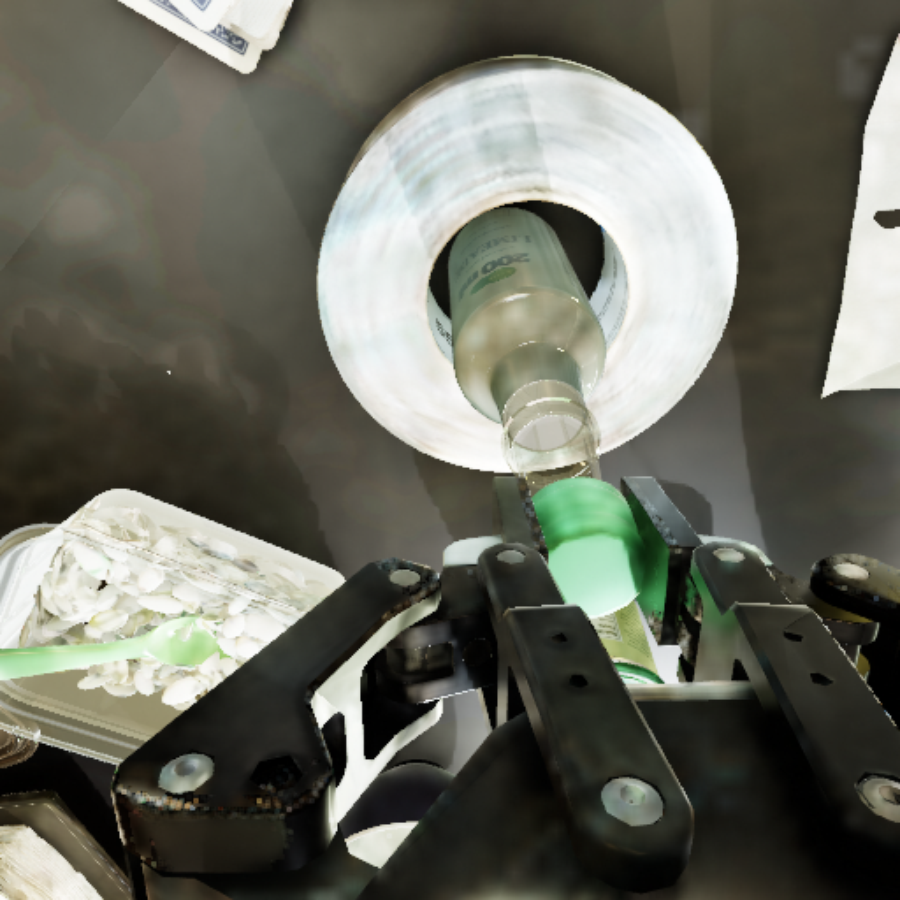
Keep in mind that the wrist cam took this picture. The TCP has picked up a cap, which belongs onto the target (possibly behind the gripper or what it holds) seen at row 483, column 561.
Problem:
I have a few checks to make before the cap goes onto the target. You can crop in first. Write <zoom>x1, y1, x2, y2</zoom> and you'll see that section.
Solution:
<zoom>460, 380, 700, 620</zoom>
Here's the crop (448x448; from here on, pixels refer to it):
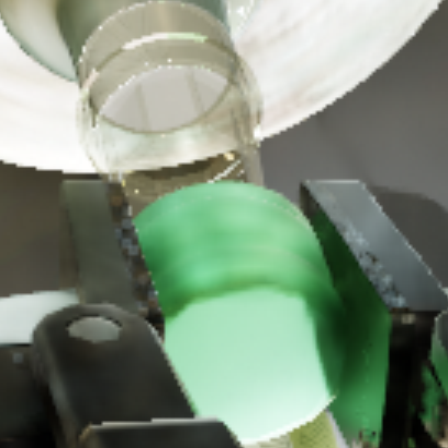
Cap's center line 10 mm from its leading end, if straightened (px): (227, 319)
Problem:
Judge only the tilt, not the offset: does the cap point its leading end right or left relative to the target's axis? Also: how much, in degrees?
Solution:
1 deg left
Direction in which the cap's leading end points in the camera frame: [-0.03, -0.53, 0.85]
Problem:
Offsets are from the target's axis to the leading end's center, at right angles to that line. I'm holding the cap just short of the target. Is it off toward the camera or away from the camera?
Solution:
It's off away from the camera.
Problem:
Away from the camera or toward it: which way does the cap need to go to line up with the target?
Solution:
toward
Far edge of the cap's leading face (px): (232, 340)
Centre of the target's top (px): (188, 192)
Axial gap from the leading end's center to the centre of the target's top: 11.3 mm
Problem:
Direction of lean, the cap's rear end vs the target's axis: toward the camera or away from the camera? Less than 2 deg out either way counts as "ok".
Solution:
ok
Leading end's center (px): (213, 265)
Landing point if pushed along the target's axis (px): (199, 210)
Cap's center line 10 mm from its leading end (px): (228, 318)
